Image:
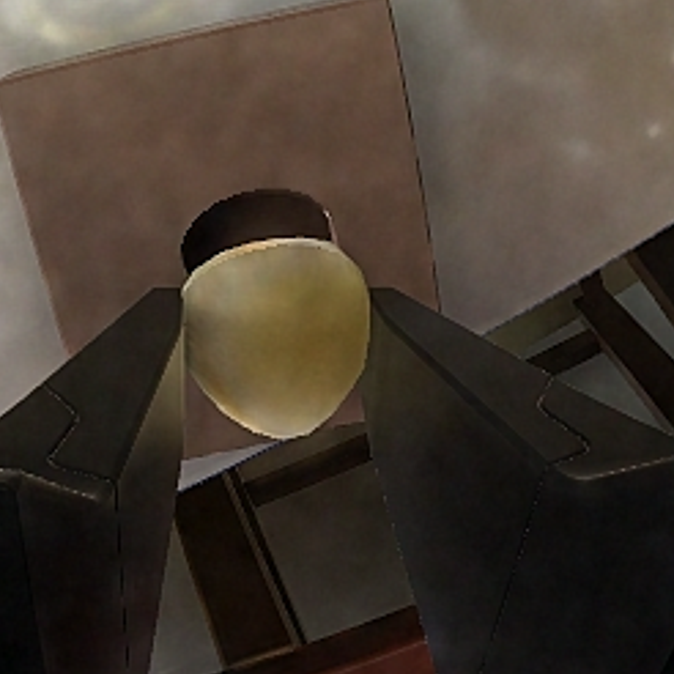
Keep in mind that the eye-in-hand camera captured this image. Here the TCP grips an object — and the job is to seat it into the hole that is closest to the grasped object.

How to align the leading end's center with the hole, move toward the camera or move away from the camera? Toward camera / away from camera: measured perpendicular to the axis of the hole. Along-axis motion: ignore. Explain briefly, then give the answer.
Leading end at (277, 318), hole at (265, 274)
Gap along the axis ≈ 30.9 mm
Pushed straight in, it lands at (257, 249)
Its miss has a component of 26.0 px toward the camera
Scale that way ≈ 5.67 px/mm
Offset = 26.0 / 5.67 = 4.6 mm
So: away
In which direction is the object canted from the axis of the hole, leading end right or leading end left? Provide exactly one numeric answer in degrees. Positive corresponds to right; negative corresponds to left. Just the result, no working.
3
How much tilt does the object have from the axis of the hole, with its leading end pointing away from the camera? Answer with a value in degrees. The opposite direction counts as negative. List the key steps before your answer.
If it were straight, the object would be seen about 23° from end-on
It's seen about 34° from end-on
Its back end leans 34 - 23 = 11° away from the camera, so its leading end points toward the camera
So: -11
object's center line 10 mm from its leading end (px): (285, 362)
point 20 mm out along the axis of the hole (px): (277, 318)
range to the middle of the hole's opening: 14.6 cm
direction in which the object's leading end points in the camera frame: [-0.03, -0.44, 0.90]
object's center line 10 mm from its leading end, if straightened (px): (286, 348)
